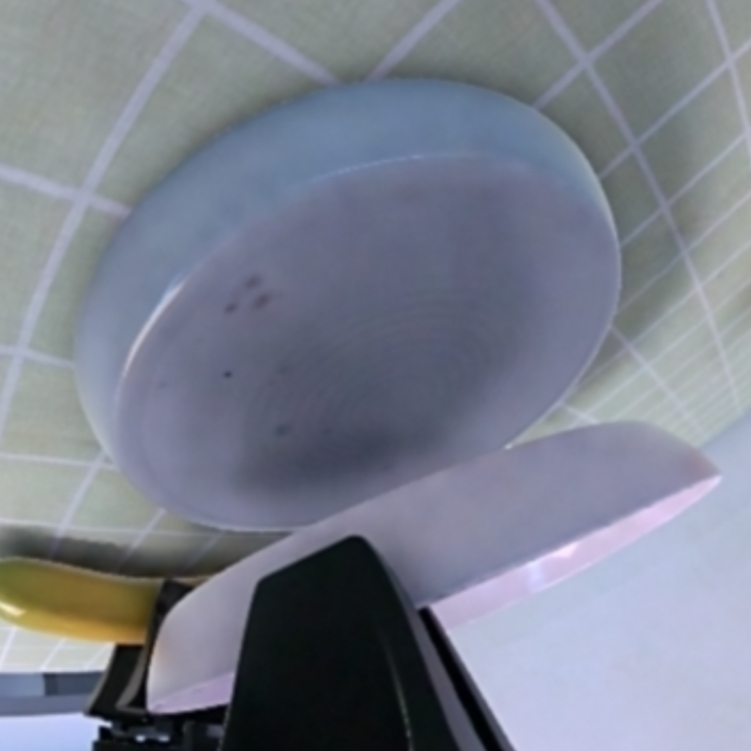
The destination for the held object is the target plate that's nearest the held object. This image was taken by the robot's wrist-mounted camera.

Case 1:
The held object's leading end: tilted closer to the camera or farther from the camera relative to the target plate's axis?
Closer
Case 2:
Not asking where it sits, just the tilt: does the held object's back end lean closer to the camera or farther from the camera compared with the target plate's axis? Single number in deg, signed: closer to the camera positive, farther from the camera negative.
-4.4
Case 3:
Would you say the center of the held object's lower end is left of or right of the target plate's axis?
Left
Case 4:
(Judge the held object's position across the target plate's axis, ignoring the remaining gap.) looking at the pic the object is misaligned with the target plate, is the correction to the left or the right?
to the right
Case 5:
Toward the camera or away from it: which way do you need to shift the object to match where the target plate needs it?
Toward
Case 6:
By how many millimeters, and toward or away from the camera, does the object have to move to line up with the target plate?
27 mm toward the camera.
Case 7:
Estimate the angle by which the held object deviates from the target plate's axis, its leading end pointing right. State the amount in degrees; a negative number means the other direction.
1.1
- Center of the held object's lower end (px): (422, 559)
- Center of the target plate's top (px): (394, 406)
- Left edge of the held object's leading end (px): (200, 642)
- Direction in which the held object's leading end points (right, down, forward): [-0.34, -0.84, 0.42]
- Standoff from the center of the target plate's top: 40 mm
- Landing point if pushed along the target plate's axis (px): (378, 456)
